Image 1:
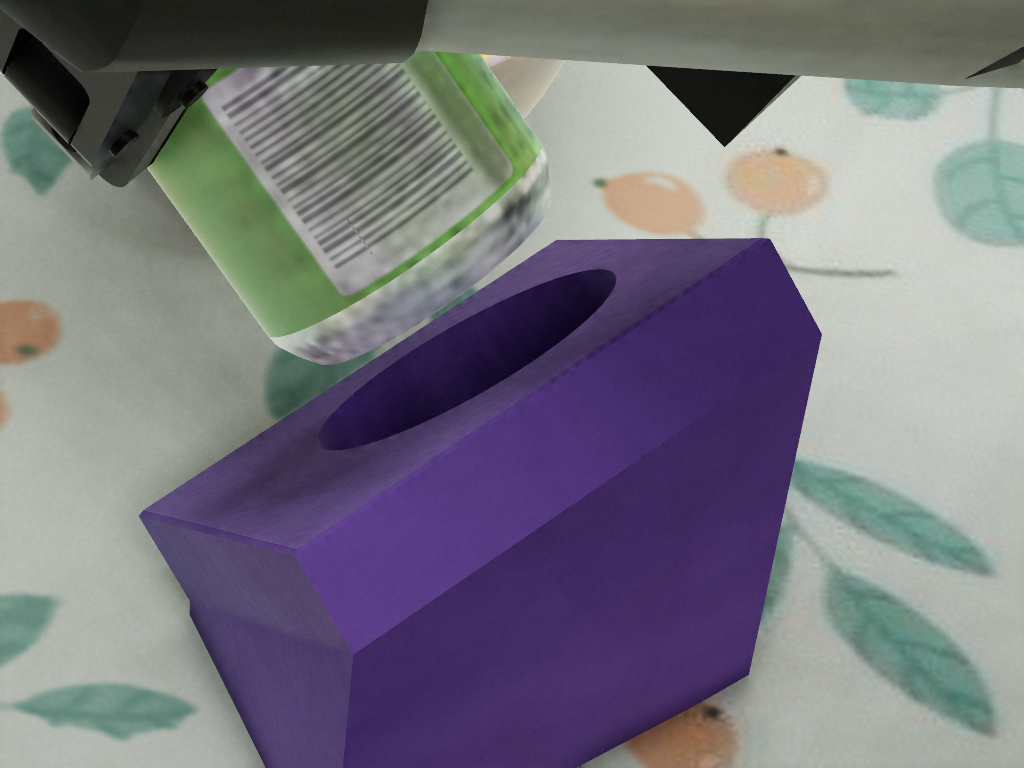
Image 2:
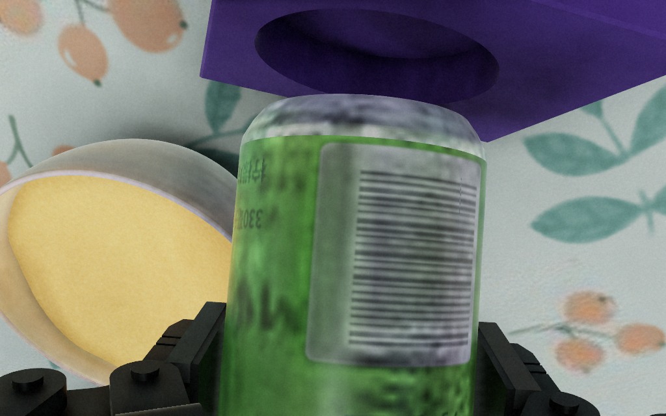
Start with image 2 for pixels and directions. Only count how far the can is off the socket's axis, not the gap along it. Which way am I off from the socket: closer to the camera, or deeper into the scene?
Closer to the camera.
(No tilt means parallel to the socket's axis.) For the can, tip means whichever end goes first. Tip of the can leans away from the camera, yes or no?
No
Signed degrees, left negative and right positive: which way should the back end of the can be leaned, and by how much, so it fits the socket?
-4°
